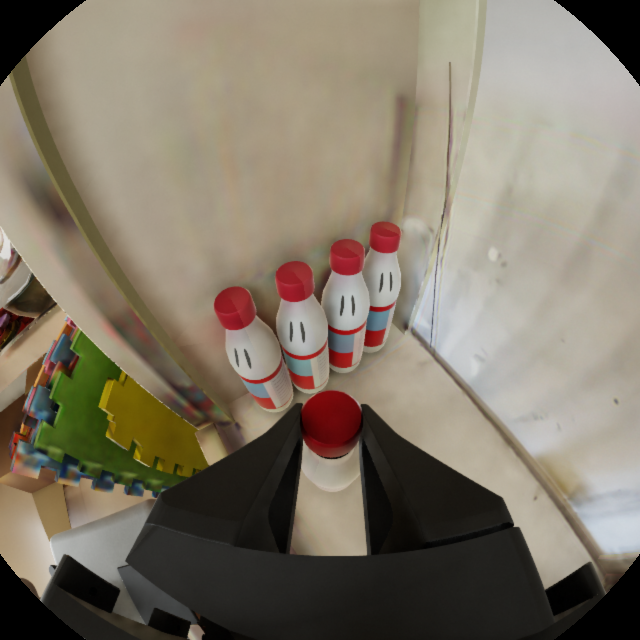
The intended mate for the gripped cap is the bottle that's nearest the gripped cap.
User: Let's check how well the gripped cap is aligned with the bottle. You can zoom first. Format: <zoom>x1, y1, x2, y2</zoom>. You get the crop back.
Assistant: <zoom>290, 390, 400, 500</zoom>
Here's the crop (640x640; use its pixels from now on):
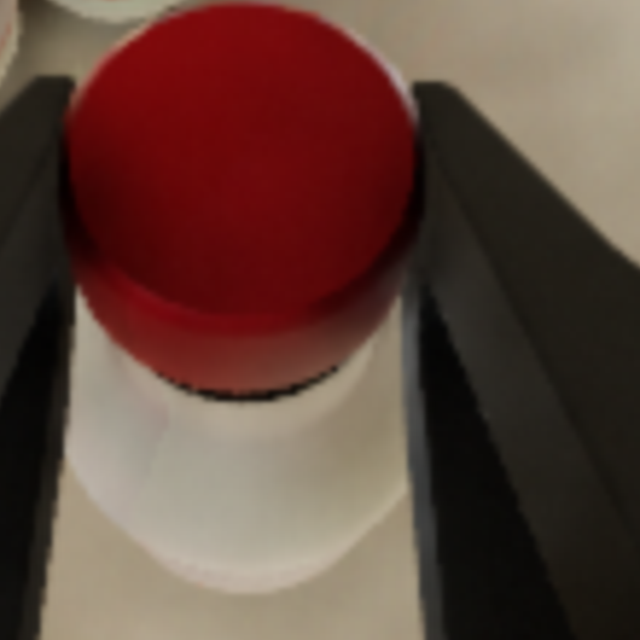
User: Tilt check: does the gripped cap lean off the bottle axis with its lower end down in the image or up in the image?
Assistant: Down
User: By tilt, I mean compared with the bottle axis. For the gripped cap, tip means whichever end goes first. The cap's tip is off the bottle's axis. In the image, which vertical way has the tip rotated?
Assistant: Down
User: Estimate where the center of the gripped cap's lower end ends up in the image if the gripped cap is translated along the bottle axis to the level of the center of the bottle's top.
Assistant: (240, 237)
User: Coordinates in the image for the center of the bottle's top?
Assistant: (245, 264)
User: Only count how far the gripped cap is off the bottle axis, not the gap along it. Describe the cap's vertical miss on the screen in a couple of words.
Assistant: Too far up
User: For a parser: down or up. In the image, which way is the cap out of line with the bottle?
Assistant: up
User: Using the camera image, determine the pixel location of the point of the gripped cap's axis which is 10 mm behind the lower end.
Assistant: (241, 178)
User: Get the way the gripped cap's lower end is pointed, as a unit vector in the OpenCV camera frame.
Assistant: [0.03, 0.68, 0.73]
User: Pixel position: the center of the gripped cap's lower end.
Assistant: (240, 228)
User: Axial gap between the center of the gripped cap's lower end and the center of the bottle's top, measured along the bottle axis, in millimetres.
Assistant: Unclear from nearly end-on: probably 0 to 6 mm. A side view would settle it.
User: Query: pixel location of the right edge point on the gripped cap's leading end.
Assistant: (414, 222)
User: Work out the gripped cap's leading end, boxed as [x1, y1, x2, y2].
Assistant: [66, 74, 413, 393]
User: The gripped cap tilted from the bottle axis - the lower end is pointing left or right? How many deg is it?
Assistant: 1° left
